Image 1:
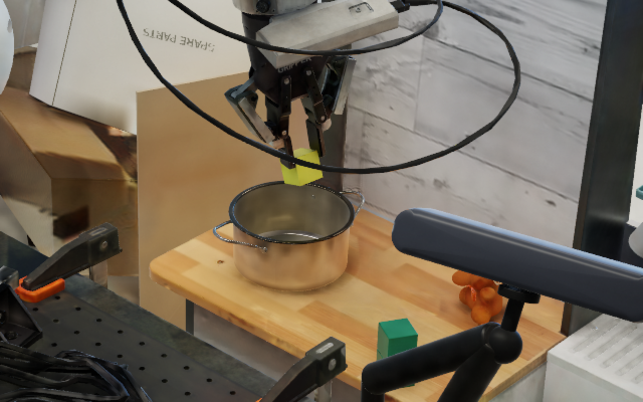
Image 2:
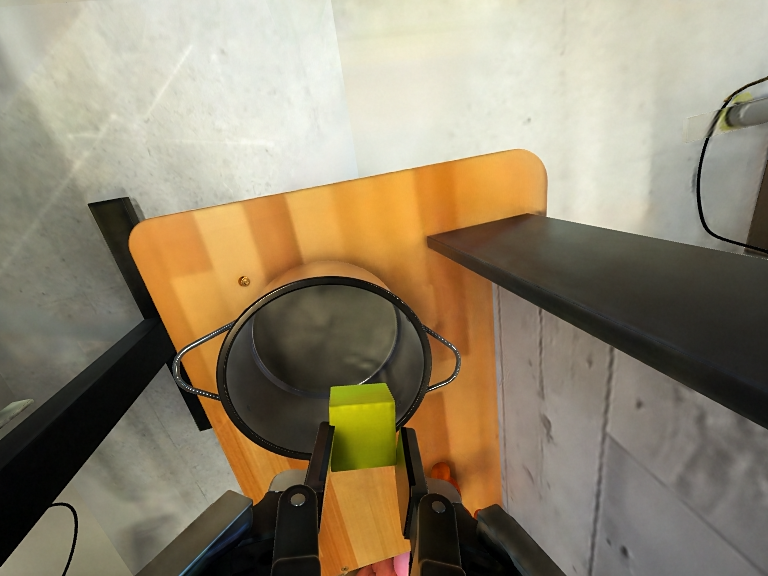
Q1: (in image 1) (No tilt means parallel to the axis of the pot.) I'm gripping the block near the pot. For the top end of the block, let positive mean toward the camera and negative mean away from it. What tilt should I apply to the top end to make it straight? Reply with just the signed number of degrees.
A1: 14
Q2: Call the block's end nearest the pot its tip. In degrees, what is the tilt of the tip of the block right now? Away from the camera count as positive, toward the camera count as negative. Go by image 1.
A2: -14°
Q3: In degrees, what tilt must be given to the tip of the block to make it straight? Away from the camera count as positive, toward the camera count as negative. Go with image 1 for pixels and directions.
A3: +14°
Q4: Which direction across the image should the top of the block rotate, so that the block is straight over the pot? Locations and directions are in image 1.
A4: Right
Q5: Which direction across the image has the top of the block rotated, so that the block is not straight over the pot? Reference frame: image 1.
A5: Left
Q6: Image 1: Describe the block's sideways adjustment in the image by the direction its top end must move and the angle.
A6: Right, 14°
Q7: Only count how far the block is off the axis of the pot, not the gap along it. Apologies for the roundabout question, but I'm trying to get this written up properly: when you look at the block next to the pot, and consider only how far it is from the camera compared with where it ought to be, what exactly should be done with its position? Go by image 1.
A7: Move it closer to the camera
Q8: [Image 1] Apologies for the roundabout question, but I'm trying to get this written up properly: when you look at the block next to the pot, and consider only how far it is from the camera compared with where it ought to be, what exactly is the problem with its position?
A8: It's too far from the camera
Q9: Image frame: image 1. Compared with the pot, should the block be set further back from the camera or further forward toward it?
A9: Further forward
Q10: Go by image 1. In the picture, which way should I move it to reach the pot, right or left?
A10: left
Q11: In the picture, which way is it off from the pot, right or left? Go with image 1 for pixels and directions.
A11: right
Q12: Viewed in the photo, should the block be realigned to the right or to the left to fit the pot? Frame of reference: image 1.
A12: Left
